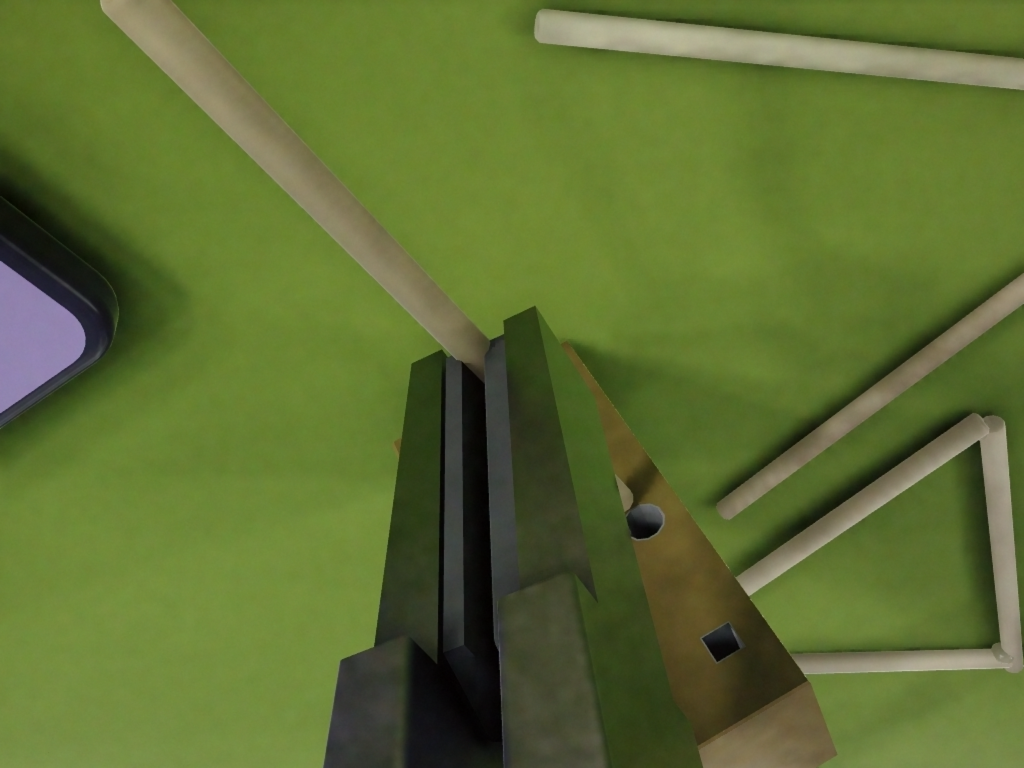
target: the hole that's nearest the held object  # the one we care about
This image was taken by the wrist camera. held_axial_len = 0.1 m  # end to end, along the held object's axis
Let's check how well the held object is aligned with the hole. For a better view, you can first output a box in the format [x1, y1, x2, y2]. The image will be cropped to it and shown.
[530, 410, 690, 570]
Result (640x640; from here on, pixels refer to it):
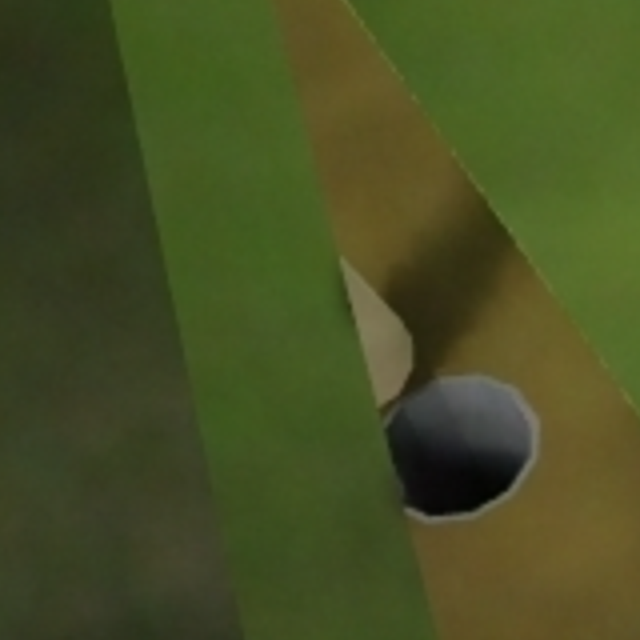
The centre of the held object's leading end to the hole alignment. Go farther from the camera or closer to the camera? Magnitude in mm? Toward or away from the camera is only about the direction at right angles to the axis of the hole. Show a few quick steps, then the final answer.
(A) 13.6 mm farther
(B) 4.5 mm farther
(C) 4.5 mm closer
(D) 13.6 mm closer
Leading end at [364, 366], hole at [454, 447]
Gap along the axis ≈ 0.7 mm
Pushed straight in, it lands at [370, 377]
Its miss has a component of 100.7 px farther from the camera
Scale that way ≈ 22.37 px/mm
Offset = 100.7 / 22.37 = 4.5 mm
So: C
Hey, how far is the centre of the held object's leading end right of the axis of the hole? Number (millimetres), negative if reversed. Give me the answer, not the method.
-1.5
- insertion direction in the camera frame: [0.36, 0.64, 0.68]
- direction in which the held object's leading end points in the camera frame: [0.44, 0.46, 0.77]
